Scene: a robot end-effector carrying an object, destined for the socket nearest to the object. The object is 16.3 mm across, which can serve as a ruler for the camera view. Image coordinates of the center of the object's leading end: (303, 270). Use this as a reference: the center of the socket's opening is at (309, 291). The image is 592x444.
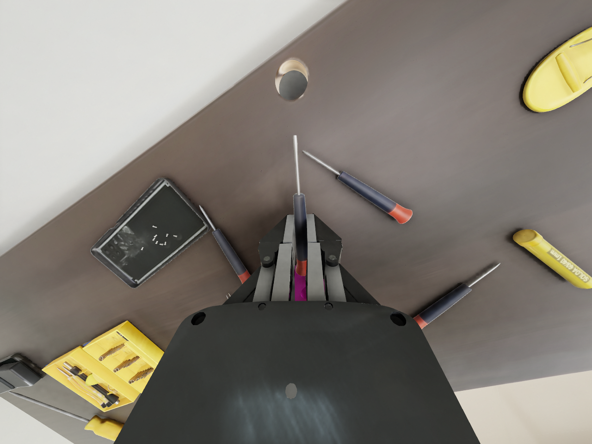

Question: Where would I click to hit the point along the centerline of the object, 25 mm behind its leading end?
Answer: (302, 250)

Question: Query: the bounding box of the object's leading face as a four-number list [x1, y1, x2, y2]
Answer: [295, 264, 312, 276]

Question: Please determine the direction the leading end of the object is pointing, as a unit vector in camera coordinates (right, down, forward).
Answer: [0.07, 0.86, 0.50]

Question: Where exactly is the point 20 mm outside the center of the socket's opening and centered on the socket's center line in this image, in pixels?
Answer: (301, 273)

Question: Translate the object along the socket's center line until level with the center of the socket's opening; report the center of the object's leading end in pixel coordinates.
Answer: (307, 278)

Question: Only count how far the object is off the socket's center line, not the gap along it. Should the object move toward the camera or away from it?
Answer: toward

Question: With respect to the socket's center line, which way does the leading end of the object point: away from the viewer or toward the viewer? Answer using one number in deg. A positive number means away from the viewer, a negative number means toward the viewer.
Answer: 16

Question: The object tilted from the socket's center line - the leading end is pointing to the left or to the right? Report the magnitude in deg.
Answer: 15° left

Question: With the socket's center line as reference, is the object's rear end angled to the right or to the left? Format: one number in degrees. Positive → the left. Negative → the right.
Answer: -15
